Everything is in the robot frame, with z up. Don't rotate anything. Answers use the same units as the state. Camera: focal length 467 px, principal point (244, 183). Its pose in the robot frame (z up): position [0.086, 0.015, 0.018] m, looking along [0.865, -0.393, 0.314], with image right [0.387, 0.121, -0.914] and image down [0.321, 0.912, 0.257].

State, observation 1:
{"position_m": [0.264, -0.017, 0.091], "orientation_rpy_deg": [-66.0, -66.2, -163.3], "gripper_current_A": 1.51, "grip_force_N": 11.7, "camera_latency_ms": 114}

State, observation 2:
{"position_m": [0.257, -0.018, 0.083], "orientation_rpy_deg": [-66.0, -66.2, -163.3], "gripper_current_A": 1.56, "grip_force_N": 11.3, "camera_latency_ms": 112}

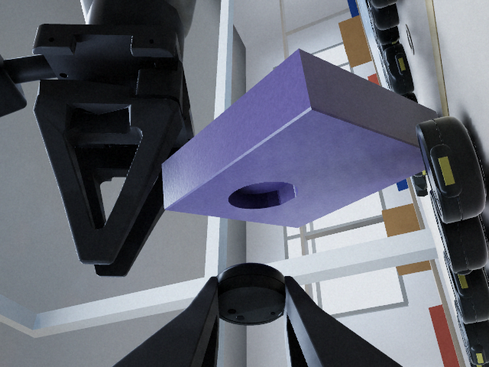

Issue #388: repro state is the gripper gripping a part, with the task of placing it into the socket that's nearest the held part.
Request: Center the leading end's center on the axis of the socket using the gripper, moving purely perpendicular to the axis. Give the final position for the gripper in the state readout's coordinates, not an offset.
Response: [0.267, -0.018, 0.076]
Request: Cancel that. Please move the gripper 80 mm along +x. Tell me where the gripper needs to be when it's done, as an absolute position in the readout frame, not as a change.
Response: [0.337, -0.018, 0.083]
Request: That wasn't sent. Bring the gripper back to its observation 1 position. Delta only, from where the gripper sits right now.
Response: [0.007, 0.001, 0.008]
